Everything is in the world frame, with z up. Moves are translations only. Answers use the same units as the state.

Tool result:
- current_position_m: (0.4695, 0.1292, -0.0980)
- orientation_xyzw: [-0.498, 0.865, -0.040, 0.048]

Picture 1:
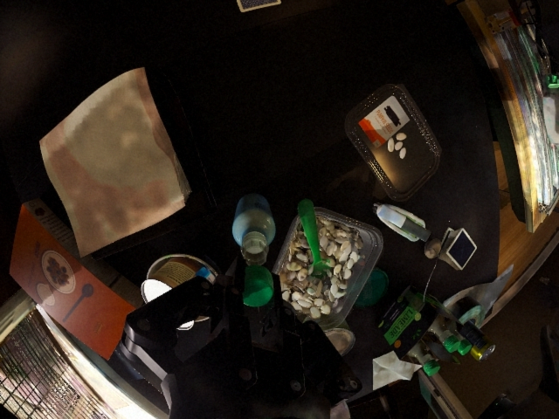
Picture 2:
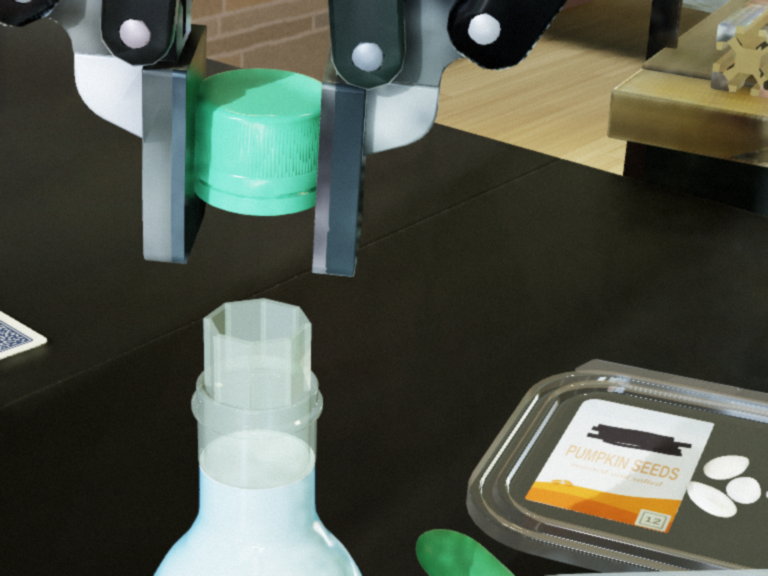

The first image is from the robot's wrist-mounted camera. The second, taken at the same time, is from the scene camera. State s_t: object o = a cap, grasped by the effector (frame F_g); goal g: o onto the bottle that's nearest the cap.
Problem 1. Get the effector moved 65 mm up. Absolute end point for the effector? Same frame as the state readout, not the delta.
(0.4695, 0.1292, -0.0330)
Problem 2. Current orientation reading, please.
[-0.498, 0.865, -0.040, 0.048]
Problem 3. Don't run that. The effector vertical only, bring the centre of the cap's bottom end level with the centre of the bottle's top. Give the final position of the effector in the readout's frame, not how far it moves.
(0.4695, 0.1292, -0.1274)
